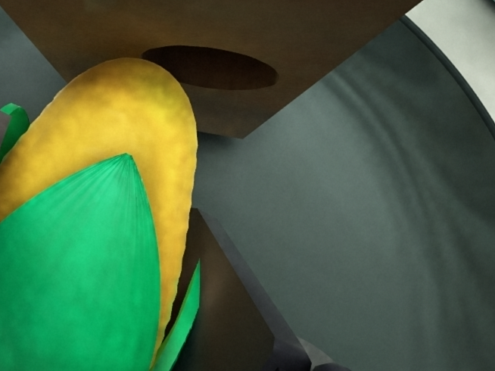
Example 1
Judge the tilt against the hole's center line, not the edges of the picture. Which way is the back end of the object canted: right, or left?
It's canted left.

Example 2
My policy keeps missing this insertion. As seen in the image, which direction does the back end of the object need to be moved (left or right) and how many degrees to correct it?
Right, 11 degrees

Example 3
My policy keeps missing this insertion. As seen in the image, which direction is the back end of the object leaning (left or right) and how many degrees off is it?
Left, 11 degrees

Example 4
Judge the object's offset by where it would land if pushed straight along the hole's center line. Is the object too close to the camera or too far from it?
Too close

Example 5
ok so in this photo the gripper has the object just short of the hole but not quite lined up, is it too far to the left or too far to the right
too far to the left

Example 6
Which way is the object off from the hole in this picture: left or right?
left

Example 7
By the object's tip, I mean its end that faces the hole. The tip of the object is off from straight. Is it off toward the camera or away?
away

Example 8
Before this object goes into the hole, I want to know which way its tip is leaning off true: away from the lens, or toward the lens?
Away from the lens
